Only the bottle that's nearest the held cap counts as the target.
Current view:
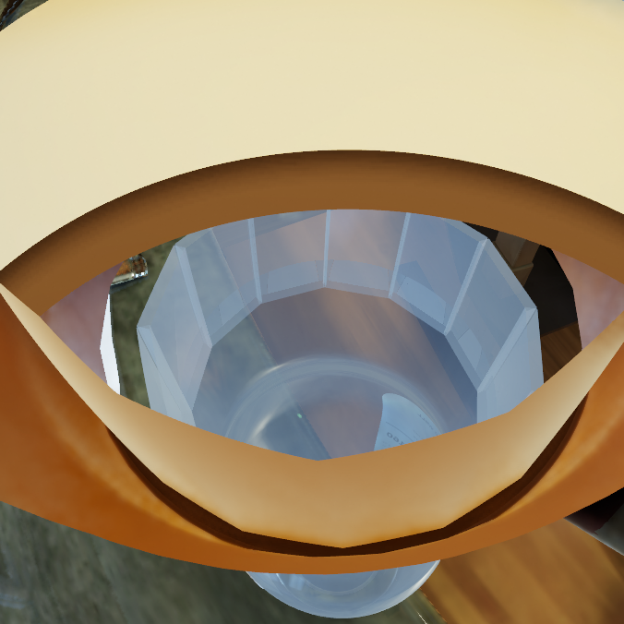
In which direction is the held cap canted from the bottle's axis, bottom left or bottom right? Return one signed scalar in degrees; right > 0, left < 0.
4

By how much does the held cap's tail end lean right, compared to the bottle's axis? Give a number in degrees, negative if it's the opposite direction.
-4

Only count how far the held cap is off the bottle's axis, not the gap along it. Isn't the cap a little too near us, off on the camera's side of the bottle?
Yes

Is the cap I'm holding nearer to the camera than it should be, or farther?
It's nearer than it should be.

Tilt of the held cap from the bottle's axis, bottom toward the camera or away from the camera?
toward

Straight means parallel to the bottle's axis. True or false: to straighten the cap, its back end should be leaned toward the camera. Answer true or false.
true
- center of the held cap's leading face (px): (338, 290)
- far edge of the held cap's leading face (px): (358, 139)
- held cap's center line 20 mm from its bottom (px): (336, 76)
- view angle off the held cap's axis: 39°
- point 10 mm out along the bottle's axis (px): (355, 252)
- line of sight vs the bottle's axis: 33°
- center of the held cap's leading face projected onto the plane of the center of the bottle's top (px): (335, 330)
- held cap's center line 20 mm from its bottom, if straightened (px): (361, 83)
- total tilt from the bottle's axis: 5°
